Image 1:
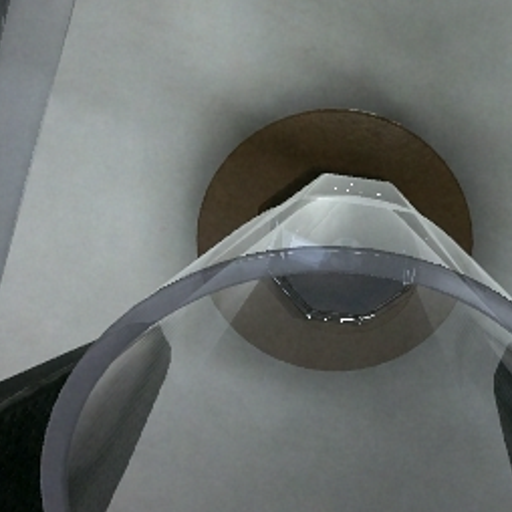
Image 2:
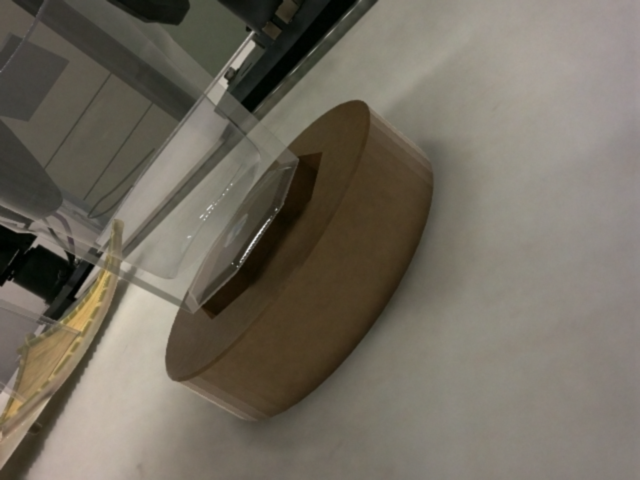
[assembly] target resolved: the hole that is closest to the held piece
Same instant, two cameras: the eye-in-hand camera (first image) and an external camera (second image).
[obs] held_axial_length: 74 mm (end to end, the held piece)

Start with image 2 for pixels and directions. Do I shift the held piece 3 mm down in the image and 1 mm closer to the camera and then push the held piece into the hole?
No. That move goes the wrong way. Move the held piece 3 mm up in the image and 1 mm closer to the camera. Then push it straight in.
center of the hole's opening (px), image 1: x=335, y=249
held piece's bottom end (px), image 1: x=346, y=252
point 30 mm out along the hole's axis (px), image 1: x=328, y=296
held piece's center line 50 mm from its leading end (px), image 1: x=338, y=368
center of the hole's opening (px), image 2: x=258, y=231
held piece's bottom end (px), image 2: x=240, y=233
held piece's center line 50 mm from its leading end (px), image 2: x=68, y=112
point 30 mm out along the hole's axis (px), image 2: x=159, y=163
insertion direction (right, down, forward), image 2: [0.77, 0.55, 0.33]
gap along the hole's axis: 3 mm
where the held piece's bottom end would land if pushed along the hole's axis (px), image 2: x=250, y=240
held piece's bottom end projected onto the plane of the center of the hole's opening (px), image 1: x=346, y=248
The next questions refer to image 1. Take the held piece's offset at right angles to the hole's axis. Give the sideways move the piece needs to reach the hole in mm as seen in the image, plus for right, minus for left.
-3 mm
